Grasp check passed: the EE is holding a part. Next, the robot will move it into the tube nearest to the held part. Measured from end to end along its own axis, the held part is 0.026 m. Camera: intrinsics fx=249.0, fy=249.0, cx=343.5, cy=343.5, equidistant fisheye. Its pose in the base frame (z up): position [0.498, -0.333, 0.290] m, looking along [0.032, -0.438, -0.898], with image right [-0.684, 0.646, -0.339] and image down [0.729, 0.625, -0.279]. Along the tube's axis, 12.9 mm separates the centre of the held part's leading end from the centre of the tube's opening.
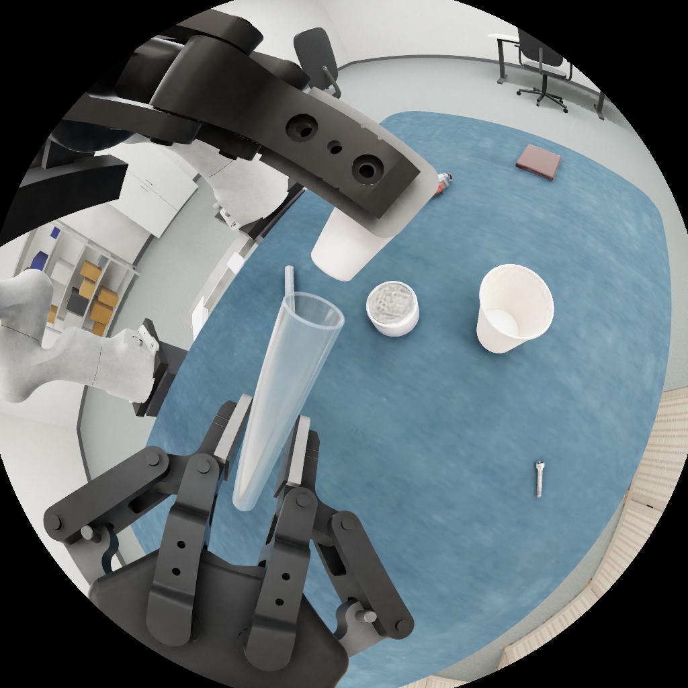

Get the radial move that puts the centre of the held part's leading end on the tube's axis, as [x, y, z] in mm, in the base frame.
[1.8, 3.9, 3.0]
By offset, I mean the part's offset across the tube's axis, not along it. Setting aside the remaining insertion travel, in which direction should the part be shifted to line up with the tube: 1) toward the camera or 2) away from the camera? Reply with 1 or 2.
1
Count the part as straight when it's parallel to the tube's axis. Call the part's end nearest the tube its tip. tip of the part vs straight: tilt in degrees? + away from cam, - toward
+4°
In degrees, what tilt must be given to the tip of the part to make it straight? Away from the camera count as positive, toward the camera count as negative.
-4°
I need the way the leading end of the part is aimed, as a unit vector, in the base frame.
[0.88, -0.18, -0.45]
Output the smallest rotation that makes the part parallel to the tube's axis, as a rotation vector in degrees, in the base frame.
[5, 4, 9]
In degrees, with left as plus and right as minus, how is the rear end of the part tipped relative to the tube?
-11°
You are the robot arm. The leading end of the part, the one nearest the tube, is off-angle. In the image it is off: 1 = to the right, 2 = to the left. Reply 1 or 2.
2
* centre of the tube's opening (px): (315, 307)
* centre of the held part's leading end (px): (330, 267)
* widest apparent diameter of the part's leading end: 48 px
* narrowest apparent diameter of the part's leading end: 15 px
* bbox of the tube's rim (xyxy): [287, 292, 341, 325]
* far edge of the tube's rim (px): (319, 297)
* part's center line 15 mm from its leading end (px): (358, 229)
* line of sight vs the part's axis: 71°
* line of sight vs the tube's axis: 65°
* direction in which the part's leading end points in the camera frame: [-0.56, 0.65, 0.51]
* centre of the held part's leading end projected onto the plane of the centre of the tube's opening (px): (315, 301)
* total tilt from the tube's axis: 11°
